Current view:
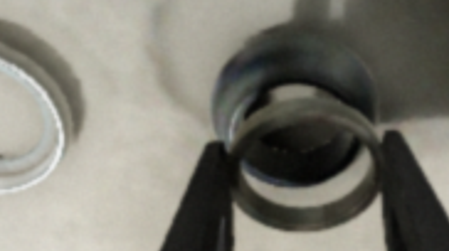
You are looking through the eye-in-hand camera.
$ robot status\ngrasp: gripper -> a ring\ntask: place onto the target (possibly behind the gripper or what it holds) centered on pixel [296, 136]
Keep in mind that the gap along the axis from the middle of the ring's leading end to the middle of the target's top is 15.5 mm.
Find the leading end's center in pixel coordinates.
(306, 160)
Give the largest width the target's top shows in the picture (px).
141 px
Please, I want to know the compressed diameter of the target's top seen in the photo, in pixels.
116 px
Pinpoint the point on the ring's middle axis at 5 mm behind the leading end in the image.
(306, 175)
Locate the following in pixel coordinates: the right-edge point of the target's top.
(365, 132)
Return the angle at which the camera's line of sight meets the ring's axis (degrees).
40.5 deg
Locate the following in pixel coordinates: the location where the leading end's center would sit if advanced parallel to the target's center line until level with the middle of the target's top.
(303, 124)
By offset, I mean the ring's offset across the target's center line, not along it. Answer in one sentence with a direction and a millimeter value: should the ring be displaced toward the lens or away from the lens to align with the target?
It should be displaced 3.6 mm away from the lens.
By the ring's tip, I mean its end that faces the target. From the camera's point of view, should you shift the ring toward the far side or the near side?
The far side
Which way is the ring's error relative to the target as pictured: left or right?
Right
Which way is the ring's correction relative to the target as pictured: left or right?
Left
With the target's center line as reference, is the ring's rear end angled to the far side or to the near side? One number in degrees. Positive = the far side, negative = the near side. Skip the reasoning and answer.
4.0
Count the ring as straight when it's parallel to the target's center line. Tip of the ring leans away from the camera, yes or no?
No
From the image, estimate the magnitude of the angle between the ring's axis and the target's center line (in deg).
4.0 deg
